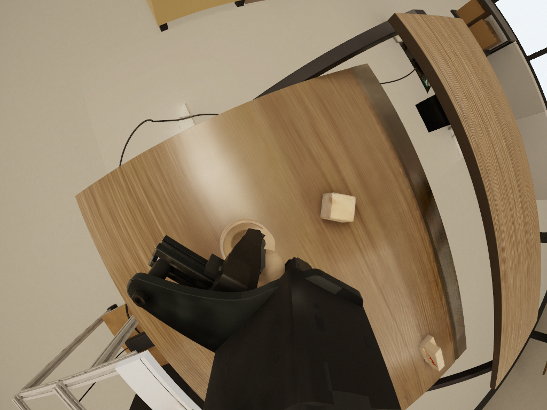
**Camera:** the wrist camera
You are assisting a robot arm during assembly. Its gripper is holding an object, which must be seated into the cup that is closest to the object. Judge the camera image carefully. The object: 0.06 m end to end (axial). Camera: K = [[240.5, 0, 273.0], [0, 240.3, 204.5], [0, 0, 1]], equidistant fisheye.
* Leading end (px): (258, 244)
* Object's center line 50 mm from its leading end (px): (266, 268)
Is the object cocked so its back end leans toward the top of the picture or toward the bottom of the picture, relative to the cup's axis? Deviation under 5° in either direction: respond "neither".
Down
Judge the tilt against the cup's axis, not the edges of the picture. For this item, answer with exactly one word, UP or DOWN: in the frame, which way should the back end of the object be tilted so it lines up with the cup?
UP
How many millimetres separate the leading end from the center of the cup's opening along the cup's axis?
Unclear when looking along the axis: roughly 30 to 52 mm. A side view would help.
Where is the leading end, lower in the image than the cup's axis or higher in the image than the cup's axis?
Higher
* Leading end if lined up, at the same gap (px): (252, 253)
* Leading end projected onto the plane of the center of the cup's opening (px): (252, 239)
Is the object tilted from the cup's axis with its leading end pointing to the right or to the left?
Right
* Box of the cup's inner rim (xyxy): [223, 222, 270, 269]
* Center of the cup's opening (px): (247, 246)
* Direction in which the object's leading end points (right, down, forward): [-0.15, -0.09, 0.98]
